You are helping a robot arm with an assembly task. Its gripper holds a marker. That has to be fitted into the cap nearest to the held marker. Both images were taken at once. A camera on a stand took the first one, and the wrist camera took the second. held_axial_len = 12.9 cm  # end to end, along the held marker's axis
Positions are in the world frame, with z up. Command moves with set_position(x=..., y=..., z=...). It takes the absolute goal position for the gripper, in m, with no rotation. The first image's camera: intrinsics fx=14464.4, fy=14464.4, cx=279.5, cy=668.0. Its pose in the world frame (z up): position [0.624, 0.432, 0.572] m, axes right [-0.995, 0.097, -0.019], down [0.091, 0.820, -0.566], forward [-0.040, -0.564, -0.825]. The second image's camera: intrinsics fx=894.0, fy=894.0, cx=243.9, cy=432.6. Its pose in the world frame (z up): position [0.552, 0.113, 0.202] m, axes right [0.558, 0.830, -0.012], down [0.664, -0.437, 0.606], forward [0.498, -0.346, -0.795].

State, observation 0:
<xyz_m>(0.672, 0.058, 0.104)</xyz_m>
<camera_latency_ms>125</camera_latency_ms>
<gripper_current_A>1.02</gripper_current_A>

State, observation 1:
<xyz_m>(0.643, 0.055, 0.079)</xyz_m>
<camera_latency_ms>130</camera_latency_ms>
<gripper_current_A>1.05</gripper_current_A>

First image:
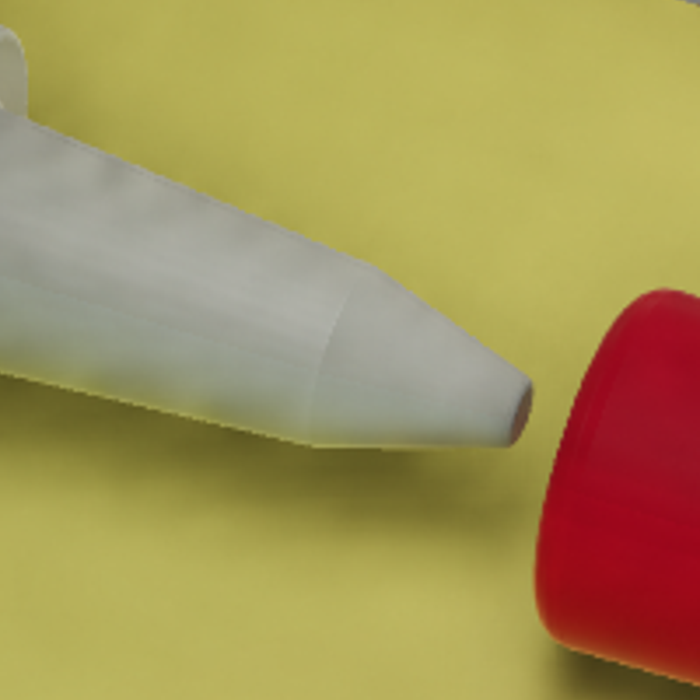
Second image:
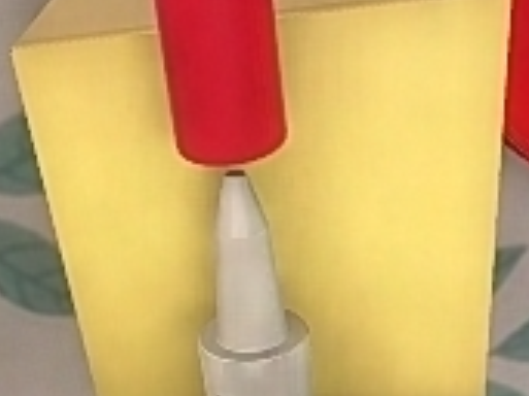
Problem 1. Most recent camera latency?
130 ms
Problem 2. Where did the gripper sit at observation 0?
(0.672, 0.058, 0.104)
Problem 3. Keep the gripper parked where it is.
set_position(x=0.643, y=0.055, z=0.079)
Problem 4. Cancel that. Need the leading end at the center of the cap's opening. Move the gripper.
set_position(x=0.640, y=0.056, z=0.077)
